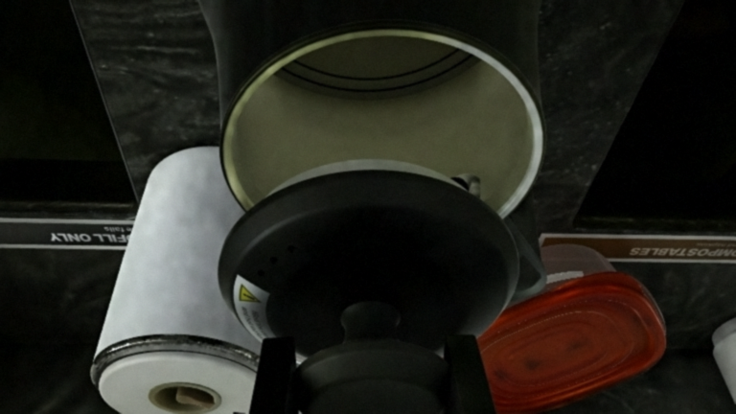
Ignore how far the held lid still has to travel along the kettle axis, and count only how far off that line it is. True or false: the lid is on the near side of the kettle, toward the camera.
False

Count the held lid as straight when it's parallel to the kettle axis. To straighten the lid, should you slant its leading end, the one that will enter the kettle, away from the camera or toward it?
toward

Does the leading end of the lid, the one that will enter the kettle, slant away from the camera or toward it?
away

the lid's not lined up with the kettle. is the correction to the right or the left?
to the right

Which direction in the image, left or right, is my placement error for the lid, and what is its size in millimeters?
Left, 5.0 mm

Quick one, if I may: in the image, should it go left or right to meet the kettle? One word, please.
right
